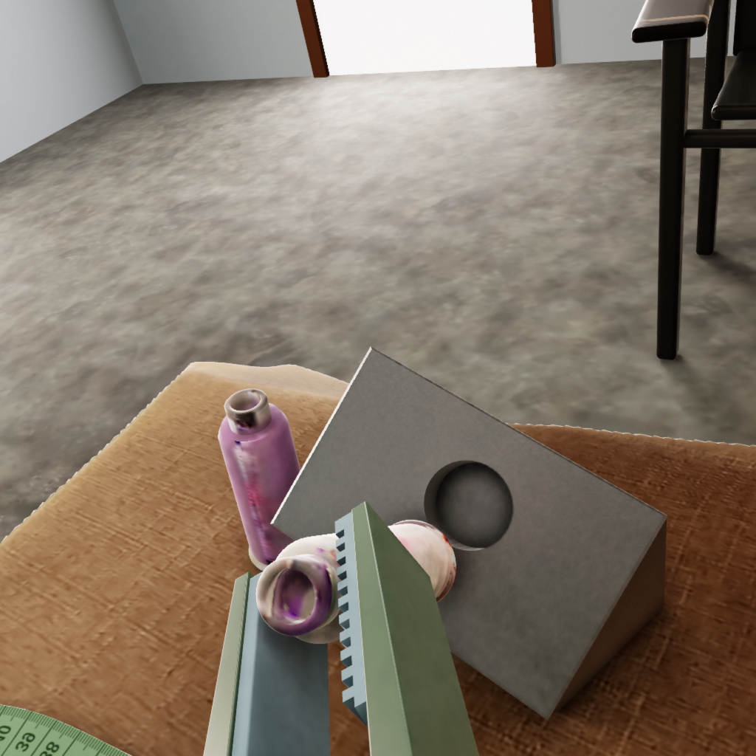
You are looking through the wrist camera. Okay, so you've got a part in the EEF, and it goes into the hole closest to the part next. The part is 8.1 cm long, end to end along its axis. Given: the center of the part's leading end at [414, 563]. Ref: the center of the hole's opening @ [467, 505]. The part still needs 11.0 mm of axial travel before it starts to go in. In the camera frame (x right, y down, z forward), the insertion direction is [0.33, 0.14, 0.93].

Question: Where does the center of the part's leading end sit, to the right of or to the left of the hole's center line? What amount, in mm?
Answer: 12.5 mm left
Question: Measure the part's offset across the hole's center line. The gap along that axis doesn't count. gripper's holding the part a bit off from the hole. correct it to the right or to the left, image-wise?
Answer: to the right
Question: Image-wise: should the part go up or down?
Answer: Up
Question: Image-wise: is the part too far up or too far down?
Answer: Too far down
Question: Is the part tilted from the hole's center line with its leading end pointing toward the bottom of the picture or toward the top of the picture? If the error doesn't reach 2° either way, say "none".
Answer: none
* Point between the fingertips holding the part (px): [333, 581]
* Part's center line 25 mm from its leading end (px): [385, 568]
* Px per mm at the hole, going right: 3.5
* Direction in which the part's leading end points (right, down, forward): [0.33, 0.16, 0.93]
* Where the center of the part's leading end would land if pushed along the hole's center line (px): [425, 560]
